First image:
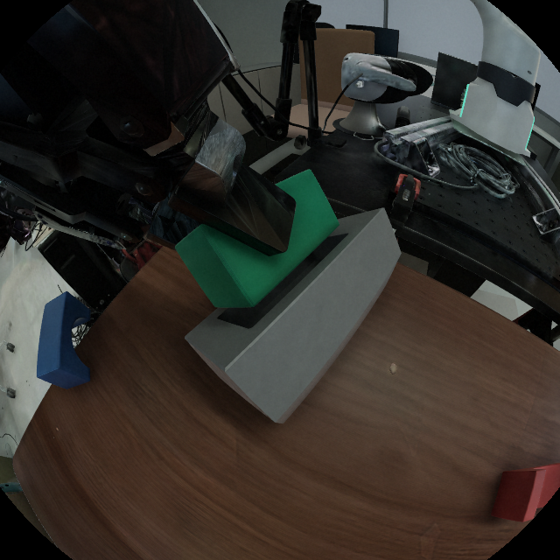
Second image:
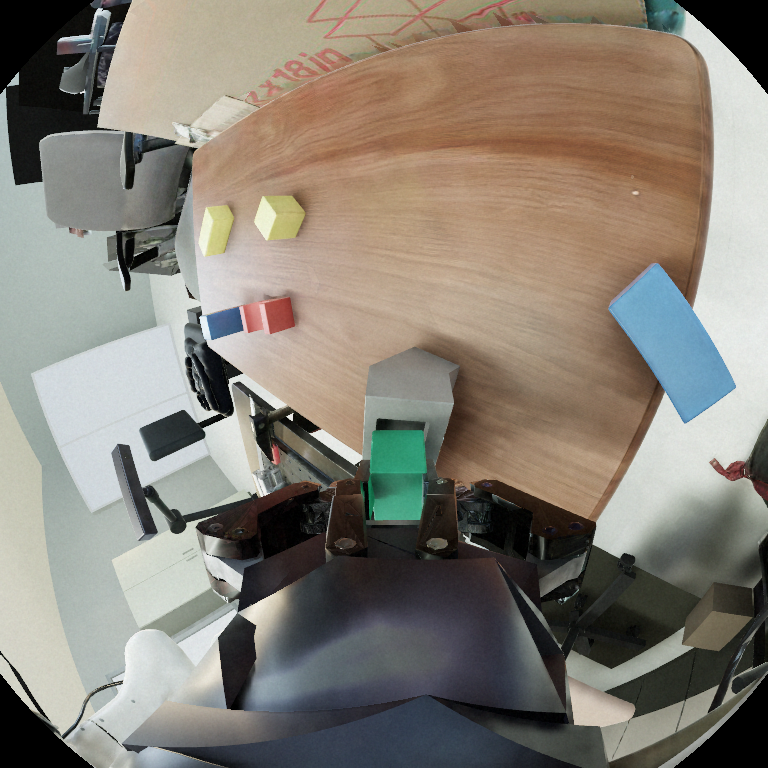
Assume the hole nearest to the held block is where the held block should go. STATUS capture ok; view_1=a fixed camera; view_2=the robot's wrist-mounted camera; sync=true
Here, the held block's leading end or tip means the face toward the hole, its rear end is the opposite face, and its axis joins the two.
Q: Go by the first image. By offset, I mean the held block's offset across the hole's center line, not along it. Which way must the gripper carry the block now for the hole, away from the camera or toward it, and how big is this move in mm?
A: Toward the camera, 1 mm.
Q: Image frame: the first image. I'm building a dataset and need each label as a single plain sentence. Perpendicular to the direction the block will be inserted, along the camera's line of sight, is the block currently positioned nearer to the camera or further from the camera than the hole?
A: It is positioned further from the camera.
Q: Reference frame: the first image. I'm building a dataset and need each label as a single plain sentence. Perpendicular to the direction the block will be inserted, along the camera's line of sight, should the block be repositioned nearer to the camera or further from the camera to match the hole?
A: It should be repositioned nearer to the camera.
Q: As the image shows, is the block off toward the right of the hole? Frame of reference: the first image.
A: Yes
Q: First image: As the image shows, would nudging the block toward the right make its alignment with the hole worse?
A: Yes
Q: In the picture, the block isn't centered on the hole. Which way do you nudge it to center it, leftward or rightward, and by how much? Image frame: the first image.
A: Leftward, 1 mm
